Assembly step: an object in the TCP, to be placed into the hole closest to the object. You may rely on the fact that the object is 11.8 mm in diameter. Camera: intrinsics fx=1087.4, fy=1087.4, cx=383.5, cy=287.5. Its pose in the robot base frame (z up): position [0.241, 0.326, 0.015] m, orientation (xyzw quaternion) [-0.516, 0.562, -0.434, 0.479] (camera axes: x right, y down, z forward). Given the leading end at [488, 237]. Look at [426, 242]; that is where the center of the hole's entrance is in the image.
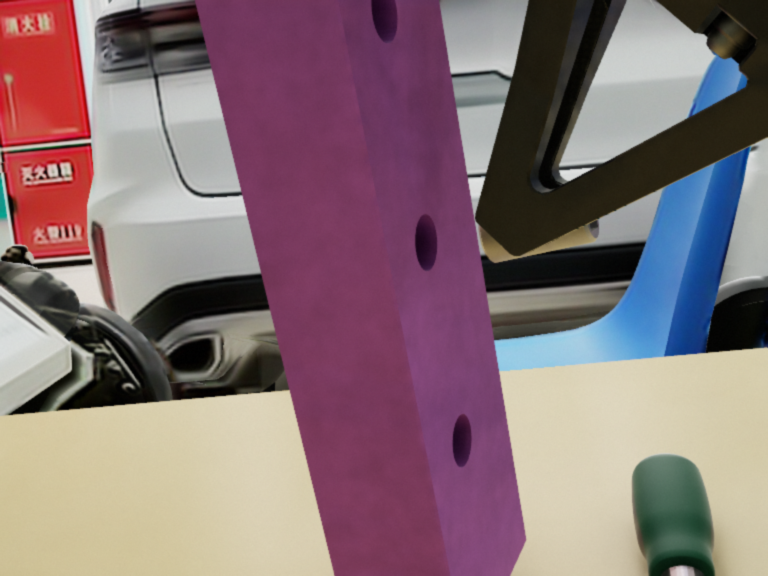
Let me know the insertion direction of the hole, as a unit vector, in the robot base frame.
[0.42, 0.91, 0.00]

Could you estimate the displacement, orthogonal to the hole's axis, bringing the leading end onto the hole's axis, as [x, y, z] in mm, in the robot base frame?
[1.9, -0.9, -1.0]

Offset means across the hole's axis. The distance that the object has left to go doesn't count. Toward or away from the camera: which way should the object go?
Away from the camera

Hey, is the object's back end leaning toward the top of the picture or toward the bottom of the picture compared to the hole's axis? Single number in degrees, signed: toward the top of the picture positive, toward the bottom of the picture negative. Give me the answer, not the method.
10

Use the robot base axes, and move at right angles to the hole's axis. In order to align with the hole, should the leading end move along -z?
yes

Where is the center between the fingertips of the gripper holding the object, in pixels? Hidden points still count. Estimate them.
[505, 230]

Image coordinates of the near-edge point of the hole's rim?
[415, 243]

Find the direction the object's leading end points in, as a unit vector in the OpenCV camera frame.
[-0.88, 0.18, 0.44]

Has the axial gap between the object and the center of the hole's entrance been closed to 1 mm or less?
no

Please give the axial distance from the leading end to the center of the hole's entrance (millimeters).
15.9 mm

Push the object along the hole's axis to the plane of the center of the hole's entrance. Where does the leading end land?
[422, 239]

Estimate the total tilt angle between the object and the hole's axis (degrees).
10°
